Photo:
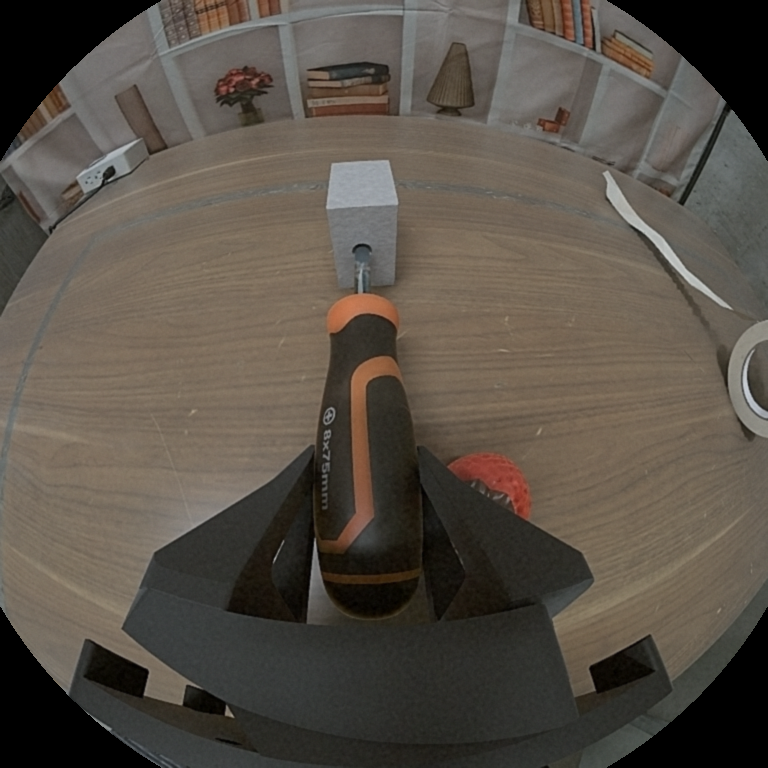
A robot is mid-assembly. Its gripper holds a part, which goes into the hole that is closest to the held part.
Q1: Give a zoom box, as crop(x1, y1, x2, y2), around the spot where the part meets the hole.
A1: crop(300, 210, 400, 310)
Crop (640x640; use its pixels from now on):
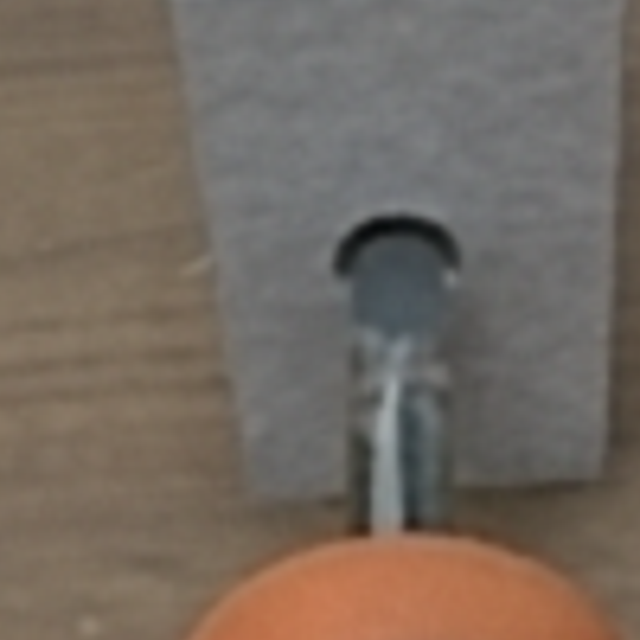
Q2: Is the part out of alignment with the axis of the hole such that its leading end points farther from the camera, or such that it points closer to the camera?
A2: Farther
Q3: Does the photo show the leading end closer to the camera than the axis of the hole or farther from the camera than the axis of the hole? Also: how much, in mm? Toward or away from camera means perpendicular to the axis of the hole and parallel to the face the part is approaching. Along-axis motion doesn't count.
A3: 0 mm
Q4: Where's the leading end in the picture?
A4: [398, 270]
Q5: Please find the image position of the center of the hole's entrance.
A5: [397, 262]
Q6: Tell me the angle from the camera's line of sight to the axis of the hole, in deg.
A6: 41°
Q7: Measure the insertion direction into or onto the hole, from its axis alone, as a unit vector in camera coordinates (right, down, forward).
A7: [-0.07, -0.91, 0.41]
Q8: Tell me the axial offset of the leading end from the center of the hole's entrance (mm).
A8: 2 mm
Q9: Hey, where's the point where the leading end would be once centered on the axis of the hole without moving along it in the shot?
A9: [397, 273]
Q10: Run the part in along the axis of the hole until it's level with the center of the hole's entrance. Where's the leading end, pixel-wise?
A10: [398, 258]
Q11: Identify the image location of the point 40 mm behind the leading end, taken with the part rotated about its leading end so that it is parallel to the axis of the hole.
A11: [415, 613]
